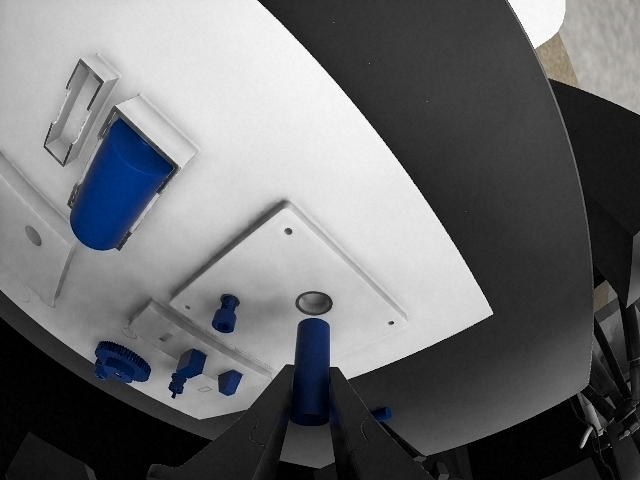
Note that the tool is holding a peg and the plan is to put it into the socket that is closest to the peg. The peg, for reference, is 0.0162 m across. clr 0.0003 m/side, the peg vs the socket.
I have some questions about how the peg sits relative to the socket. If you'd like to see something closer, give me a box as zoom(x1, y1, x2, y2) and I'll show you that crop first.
zoom(190, 240, 390, 440)
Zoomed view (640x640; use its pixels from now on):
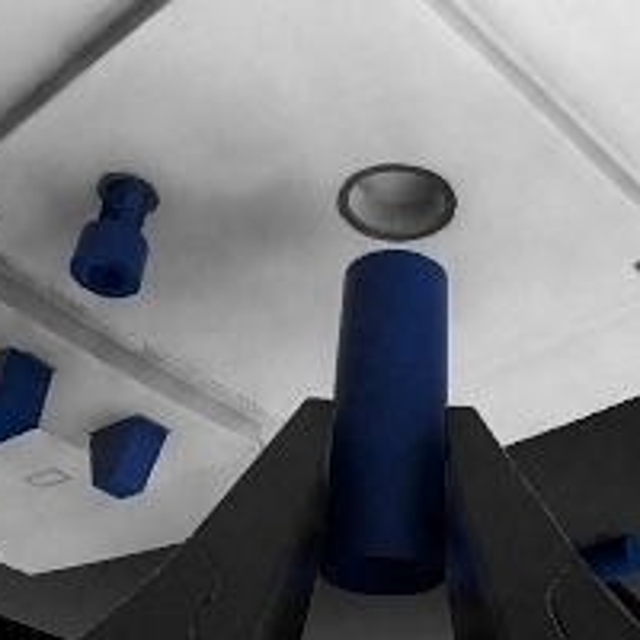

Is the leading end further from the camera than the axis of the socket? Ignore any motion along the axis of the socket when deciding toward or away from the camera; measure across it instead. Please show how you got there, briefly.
Leading end at [396, 278], socket at [397, 204]
Gap along the axis ≈ 21.7 mm
Pushed straight in, it lands at [400, 176]
Its miss has a component of 28.1 px nearer to the camera
Scale that way ≈ 3.8 px/mm
Offset = 28.1 / 3.8 = 7.4 mm
So: No
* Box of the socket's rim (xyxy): [349, 171, 445, 234]
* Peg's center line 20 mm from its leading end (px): [390, 389]
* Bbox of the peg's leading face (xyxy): [344, 247, 447, 306]
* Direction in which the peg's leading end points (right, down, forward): [0.03, -0.61, 0.79]
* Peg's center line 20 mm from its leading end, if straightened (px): [392, 388]
